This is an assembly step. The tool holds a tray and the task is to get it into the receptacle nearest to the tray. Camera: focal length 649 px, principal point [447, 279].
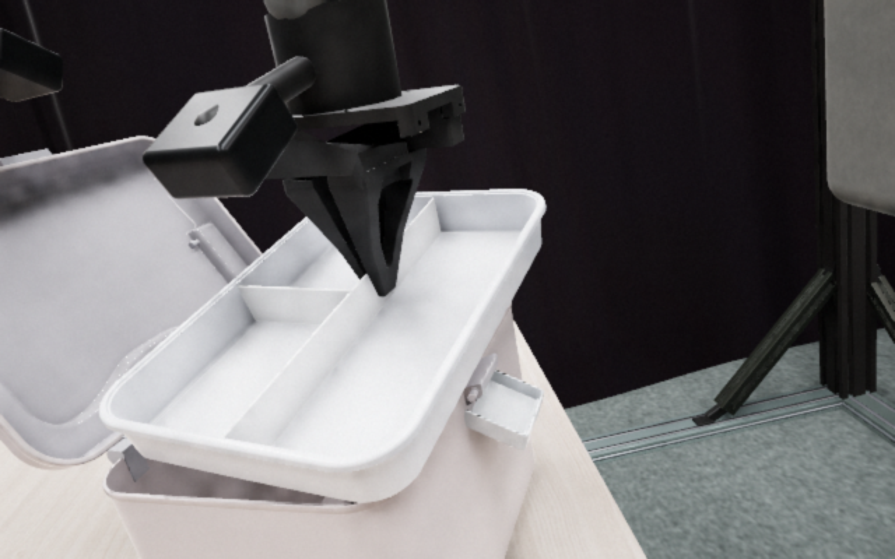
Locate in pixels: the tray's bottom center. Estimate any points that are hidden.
[363, 329]
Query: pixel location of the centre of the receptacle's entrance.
[339, 371]
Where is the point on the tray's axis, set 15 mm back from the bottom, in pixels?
[355, 306]
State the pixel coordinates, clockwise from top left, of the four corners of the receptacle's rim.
[81, 491], [315, 304], [516, 288], [387, 508]
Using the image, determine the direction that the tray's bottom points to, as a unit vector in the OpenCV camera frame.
[0.22, 0.84, 0.49]
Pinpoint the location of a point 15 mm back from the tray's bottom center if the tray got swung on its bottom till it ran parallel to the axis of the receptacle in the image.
[356, 303]
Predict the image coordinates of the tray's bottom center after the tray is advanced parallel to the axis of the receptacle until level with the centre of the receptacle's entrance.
[374, 371]
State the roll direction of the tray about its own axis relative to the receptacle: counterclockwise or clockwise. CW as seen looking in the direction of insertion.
Clockwise
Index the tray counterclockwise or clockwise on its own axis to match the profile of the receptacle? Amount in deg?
6° counterclockwise
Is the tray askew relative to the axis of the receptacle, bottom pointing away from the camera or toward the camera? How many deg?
11° away
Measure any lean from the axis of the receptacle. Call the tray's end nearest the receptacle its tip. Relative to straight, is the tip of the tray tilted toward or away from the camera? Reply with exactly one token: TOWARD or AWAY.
AWAY
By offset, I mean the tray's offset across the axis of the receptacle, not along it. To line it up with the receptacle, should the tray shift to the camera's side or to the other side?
the other side
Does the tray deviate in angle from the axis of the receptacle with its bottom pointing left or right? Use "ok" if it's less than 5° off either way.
ok
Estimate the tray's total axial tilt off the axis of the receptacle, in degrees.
12
